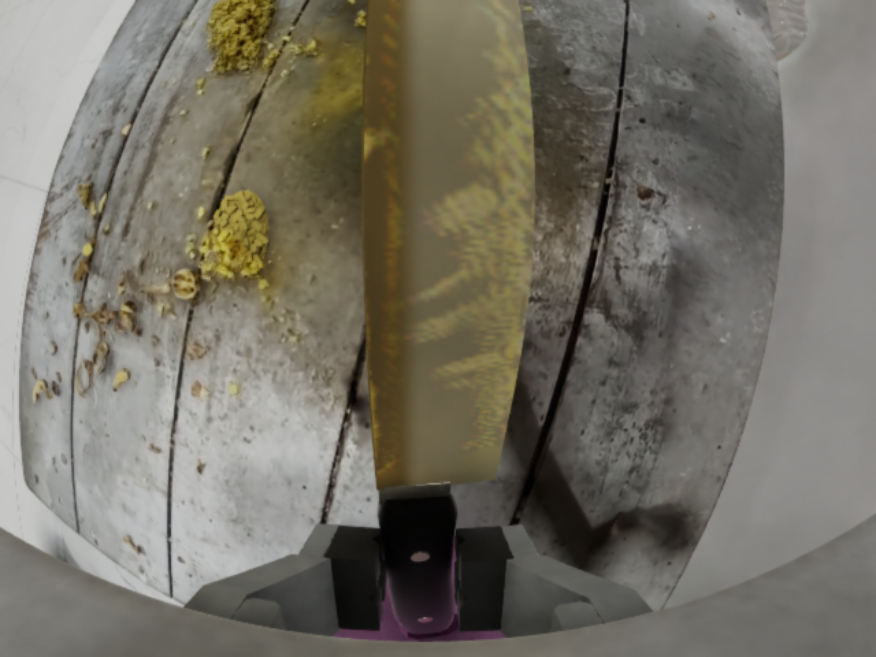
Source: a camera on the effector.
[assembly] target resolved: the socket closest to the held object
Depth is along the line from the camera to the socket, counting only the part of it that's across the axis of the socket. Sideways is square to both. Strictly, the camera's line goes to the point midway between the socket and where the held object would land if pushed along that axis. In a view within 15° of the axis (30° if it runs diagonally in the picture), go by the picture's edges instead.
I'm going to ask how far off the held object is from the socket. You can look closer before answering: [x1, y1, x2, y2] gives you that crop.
[330, 497, 490, 657]
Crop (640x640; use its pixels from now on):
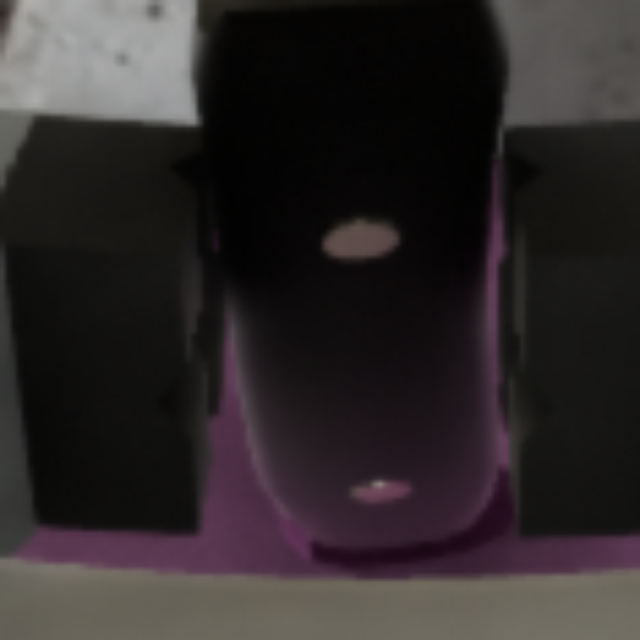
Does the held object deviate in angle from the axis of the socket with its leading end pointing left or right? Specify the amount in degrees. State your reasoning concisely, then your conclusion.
Leading end at [380, 500]
50 mm back along its center line: [368, 234]
If it were straight, that would be at [252, 292]
The difference has a component of 130.5 px right
At about 17.18 px/mm, that's 130.5 / 17.18 = 7.6 mm
Its tail end leans asin(7.6 / 50) = 9° that way, so its leading end points left
Final answer: 9° left
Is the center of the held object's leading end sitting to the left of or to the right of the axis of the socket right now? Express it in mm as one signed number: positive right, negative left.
-1.7
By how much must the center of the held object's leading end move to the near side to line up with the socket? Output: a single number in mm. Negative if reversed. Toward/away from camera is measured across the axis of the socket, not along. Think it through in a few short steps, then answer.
Leading end at [380, 500], socket at [398, 490]
Gap along the axis ≈ 5.4 mm
Pushed straight in, it lands at [389, 514]
Its miss has a component of 17.4 px to the near side
Scale that way ≈ 10.63 px/mm
Offset = 17.4 / 10.63 = 1.6 mm
Final answer: -1.6
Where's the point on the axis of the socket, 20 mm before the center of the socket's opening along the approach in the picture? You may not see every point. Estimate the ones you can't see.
[362, 428]
